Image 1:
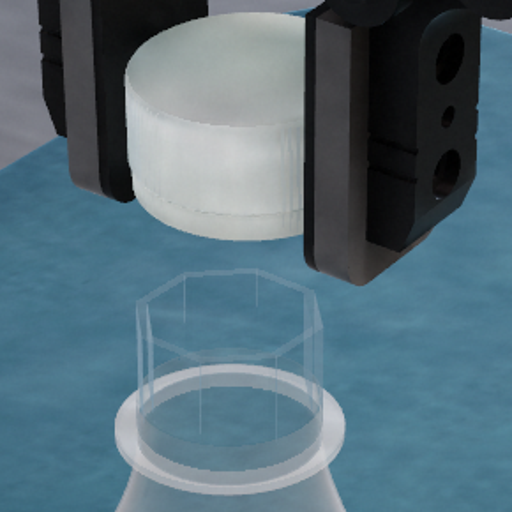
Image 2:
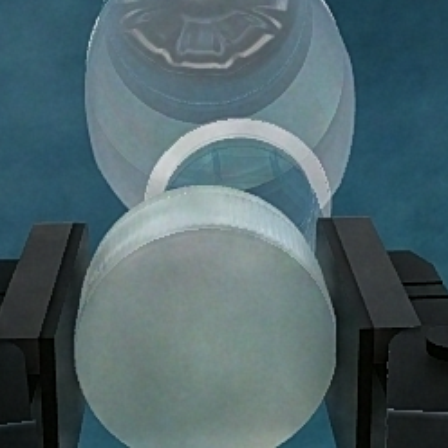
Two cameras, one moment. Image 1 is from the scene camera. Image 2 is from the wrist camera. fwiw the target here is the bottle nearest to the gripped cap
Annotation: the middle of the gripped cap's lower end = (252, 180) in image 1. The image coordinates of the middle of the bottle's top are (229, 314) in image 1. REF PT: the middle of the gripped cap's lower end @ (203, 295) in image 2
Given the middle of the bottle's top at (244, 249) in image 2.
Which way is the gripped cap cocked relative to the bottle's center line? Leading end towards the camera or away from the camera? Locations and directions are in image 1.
away

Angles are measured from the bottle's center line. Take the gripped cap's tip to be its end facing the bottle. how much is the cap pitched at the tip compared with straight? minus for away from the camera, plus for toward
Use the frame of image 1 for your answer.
-2°
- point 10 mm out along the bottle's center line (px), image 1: (228, 248)
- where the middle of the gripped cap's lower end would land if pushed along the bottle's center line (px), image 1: (253, 341)

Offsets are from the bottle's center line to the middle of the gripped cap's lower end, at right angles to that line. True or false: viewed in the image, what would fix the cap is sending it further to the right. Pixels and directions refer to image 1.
False
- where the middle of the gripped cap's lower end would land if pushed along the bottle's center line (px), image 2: (199, 226)
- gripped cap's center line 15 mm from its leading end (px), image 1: (249, 77)
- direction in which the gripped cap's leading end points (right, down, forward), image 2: [-0.09, -0.23, 0.97]

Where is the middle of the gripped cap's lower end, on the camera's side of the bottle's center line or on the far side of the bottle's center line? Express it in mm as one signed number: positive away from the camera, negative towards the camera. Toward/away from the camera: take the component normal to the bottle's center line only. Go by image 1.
-7

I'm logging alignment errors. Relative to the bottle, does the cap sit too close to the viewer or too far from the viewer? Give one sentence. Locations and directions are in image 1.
It sits too close to the viewer.

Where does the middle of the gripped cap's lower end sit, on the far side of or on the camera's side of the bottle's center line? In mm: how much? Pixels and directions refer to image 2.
camera's side, 5 mm
